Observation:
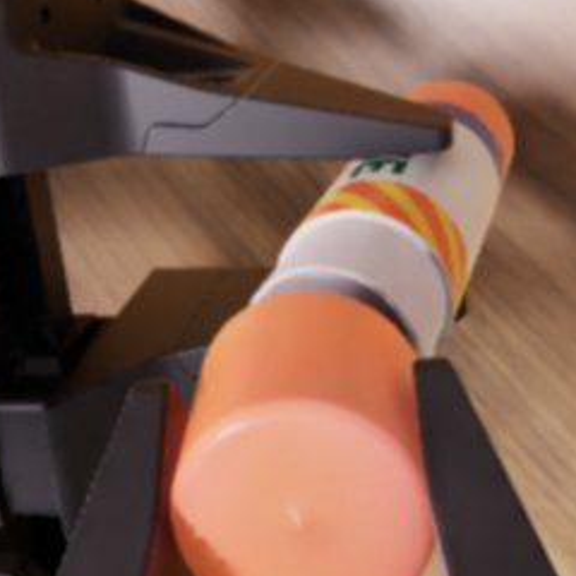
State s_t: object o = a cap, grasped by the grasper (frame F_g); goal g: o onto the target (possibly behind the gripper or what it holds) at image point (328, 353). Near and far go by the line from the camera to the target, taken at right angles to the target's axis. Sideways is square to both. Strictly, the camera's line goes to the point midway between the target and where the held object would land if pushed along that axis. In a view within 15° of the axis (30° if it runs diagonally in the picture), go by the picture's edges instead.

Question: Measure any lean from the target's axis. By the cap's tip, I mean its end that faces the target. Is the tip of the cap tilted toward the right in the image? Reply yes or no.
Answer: no
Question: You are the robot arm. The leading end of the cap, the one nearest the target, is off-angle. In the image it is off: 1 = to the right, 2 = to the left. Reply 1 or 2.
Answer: 2
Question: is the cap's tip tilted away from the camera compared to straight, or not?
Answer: yes
